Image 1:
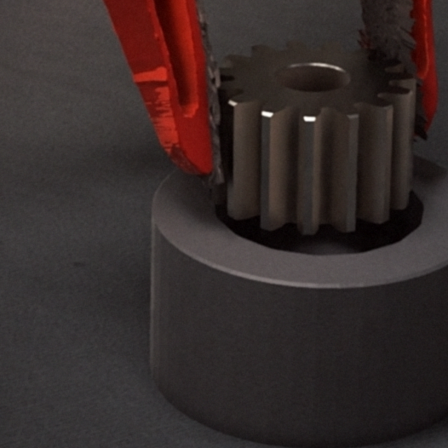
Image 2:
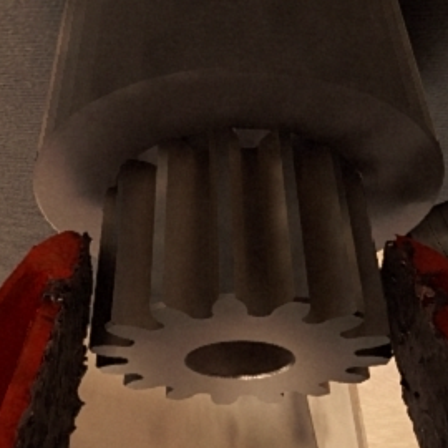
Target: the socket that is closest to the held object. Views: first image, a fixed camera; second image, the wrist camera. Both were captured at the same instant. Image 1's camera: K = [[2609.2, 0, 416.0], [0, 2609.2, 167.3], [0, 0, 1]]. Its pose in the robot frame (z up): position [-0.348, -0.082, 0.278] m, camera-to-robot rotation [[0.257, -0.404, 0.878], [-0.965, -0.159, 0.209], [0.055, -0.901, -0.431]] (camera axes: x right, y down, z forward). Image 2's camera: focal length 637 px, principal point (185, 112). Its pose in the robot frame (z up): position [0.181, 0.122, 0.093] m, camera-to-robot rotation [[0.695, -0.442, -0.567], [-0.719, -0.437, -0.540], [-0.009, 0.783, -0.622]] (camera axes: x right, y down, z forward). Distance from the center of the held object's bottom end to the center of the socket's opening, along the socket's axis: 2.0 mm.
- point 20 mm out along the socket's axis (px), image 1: (323, 118)
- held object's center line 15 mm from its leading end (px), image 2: (236, 289)
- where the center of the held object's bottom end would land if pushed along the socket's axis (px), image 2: (233, 194)
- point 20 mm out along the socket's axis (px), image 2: (240, 318)
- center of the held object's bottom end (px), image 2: (233, 204)
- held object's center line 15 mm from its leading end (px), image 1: (311, 125)
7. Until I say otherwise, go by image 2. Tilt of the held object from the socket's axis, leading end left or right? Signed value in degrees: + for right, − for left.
0
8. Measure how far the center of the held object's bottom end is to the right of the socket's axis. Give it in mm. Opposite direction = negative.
-0.3
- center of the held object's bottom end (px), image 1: (309, 191)
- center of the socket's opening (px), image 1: (319, 206)
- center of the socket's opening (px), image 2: (235, 204)
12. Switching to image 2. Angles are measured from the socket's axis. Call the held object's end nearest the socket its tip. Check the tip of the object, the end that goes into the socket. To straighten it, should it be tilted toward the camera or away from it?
Toward the camera
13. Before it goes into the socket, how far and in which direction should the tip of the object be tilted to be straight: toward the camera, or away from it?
2° toward the camera
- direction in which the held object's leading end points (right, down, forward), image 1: [-0.04, 0.91, 0.41]
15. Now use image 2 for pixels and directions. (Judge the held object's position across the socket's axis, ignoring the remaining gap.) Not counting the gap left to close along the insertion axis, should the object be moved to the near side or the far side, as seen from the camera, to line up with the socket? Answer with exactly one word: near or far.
far
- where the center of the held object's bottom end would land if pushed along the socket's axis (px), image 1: (309, 200)
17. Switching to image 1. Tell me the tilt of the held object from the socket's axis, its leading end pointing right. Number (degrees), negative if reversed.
1
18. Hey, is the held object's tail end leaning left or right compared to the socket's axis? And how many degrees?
left, 1°
